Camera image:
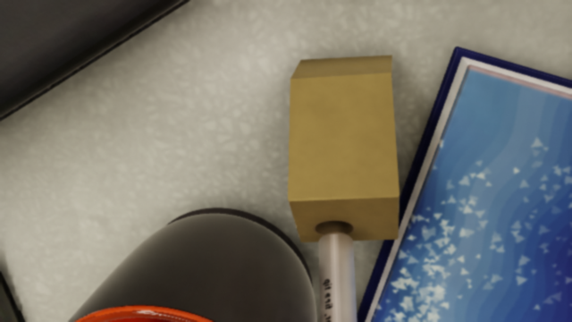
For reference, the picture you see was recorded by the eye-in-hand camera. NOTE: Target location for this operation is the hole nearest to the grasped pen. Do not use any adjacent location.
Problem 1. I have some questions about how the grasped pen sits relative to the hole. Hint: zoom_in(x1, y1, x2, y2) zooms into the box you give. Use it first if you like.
zoom_in(250, 172, 400, 322)
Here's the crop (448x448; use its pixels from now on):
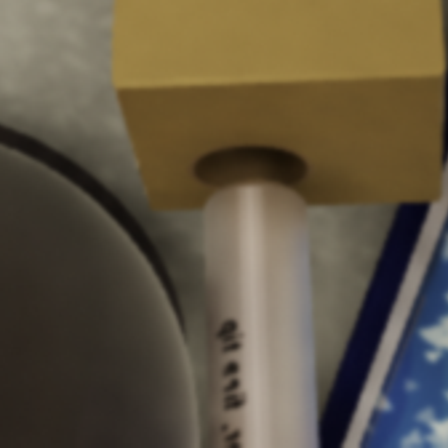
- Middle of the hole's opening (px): [250, 169]
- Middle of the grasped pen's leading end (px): [254, 200]
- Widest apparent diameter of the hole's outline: 115 px
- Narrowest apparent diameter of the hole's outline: 46 px
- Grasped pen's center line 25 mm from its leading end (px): [263, 424]
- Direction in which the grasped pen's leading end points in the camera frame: [0.01, -0.82, 0.58]
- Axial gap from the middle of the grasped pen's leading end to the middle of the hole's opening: 3.4 mm
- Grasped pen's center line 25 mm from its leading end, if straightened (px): [258, 433]
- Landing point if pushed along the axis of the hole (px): [254, 170]

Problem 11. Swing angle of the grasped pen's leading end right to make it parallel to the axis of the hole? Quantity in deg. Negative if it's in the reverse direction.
+1

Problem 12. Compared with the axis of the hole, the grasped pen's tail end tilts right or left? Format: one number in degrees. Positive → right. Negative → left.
+1

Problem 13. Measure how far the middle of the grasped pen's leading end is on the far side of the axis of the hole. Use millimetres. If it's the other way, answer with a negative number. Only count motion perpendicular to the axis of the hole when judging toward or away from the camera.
+0.3

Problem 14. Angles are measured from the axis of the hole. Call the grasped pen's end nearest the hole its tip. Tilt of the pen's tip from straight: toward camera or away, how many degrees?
Away, 6°
